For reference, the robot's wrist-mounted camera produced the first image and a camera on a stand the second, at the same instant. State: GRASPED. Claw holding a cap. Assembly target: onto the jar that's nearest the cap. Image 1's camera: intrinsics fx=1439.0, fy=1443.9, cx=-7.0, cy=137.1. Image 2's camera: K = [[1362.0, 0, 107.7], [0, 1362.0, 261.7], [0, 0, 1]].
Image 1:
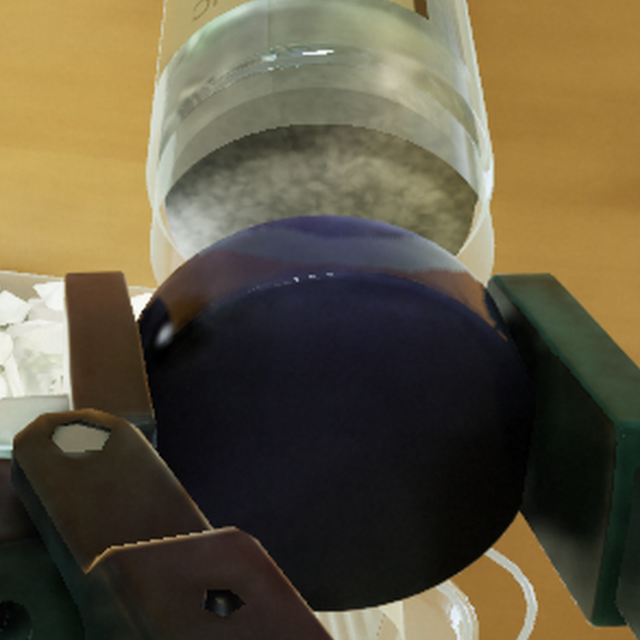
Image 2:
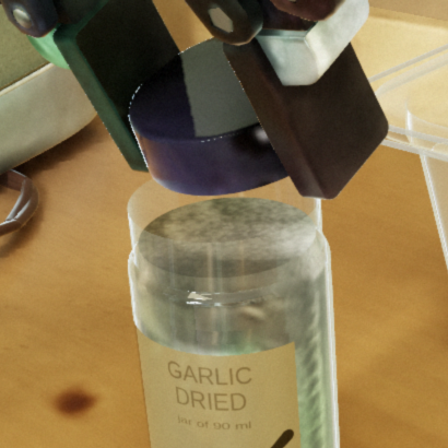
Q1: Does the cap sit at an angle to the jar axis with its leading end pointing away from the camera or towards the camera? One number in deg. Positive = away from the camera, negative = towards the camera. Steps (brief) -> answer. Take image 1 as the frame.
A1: If it were straight, the cap would be seen about 48° from end-on
It's seen about 35° from end-on
Its rear end leans 48 - 35 = 13° towards the camera, so its leading end points away from the camera
Answer: 13
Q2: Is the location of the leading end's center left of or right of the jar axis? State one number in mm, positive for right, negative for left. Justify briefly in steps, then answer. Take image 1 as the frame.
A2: Leading end at (314, 385), jar at (316, 209)
Gap along the axis ≈ 19.2 mm
Pushed straight on, it lands at (311, 270)
Its miss has a component of 6.7 px left
Scale that way ≈ 8.3 px/mm
Offset = 6.7 / 8.3 = 0.8 mm
Answer: -0.8
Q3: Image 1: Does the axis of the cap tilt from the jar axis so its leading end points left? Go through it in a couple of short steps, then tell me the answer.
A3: Leading end at (314, 385)
10 mm back along its center line: (325, 438)
If it were straight, that would be at (315, 454)
The difference has a component of 10.5 px right
At about 9.37 px/mm, that's 10.5 / 9.37 = 1.1 mm
Its rear end leans asin(1.1 / 10) = 6° that way, so its leading end points left
Answer: Yes
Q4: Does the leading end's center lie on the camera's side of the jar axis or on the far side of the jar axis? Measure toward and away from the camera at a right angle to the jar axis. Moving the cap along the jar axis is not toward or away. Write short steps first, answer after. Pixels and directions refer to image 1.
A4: Image 1: leading end at (314, 385), jar at (316, 209)
Image 2: leading end at (251, 132), jar at (226, 235)
Let g be the gap along the axis, d the offset away from image 1's camera, and s the offset to the right in image 1
s ≈ -0.8 mm
In image 1 it looks 20.2 mm out along the axis: 0.66 g + 0.76 d = 20.2
In image 2 it looks 20.5 mm out along the axis: 0.9 g + 0.35 d + 0.27 s = 20.5
Solving: g = 19.1 mm, d = 10.0 mm
Answer: Far side
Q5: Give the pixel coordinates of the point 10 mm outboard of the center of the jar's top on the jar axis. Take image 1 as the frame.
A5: (318, 266)
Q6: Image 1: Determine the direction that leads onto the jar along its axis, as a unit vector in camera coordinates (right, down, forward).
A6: [0.15, -0.62, 0.77]
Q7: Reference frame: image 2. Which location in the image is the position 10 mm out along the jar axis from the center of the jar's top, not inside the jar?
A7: (222, 191)
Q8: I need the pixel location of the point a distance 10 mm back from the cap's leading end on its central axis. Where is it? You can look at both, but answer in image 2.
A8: (236, 90)
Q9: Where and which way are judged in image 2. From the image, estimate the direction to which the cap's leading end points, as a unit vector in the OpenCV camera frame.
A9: [0.34, 0.78, 0.52]
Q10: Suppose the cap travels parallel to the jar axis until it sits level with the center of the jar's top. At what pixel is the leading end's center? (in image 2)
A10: (257, 216)
